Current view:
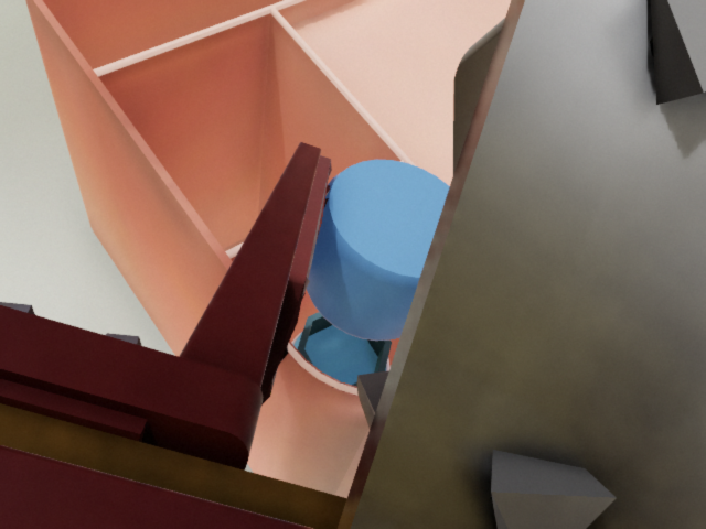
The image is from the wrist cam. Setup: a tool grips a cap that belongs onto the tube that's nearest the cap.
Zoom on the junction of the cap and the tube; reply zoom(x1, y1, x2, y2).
zoom(170, 170, 450, 450)
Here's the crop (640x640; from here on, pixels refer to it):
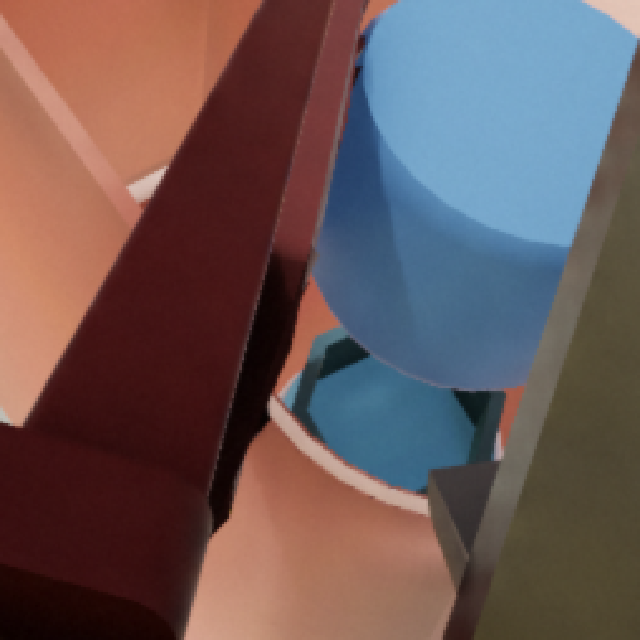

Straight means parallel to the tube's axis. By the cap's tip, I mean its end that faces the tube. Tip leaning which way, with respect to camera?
Toward the camera.

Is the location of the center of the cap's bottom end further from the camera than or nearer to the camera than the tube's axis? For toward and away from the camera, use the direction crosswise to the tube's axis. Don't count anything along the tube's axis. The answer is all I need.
further

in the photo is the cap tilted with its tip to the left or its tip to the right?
left

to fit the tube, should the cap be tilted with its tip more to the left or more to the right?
right

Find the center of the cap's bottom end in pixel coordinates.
(450, 266)

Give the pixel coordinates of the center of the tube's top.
(400, 402)

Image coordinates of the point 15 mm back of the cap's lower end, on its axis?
(508, 154)

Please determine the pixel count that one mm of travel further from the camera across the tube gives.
9.6

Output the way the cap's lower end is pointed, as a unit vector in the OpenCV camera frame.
[-0.28, 0.60, 0.75]

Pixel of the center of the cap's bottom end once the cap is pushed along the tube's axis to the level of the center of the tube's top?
(408, 380)

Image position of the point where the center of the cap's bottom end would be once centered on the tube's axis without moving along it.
(442, 290)

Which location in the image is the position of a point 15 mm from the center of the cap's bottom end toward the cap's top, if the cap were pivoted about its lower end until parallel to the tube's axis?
(485, 172)

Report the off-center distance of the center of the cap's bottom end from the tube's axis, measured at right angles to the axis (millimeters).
2
